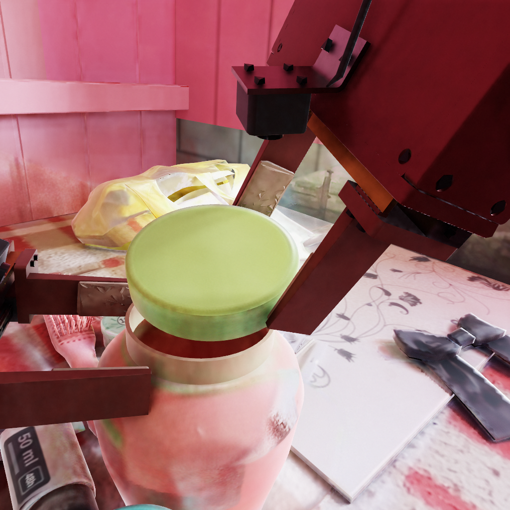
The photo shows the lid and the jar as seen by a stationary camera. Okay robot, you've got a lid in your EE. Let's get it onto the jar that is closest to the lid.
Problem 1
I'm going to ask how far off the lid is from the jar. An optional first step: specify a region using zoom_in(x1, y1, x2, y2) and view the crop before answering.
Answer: zoom_in(70, 180, 370, 480)
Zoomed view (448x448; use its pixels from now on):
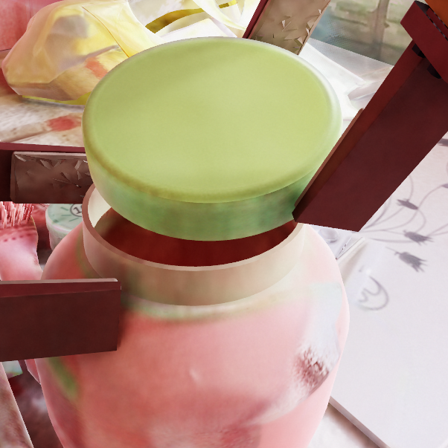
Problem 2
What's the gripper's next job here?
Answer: Tilt the lid's back end 3° right and 16° farther from the camera, pivoting on its lower end. Shift the lid 5.6 mm left and 0.9 mm closer to the camera. Then guide it straight on.
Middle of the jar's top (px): x=197, y=199
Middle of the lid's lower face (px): x=215, y=141
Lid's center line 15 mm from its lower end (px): x=214, y=108
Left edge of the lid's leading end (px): x=89, y=143
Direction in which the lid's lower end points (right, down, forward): [-0.04, 0.76, 0.65]
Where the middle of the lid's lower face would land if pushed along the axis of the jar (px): x=213, y=198
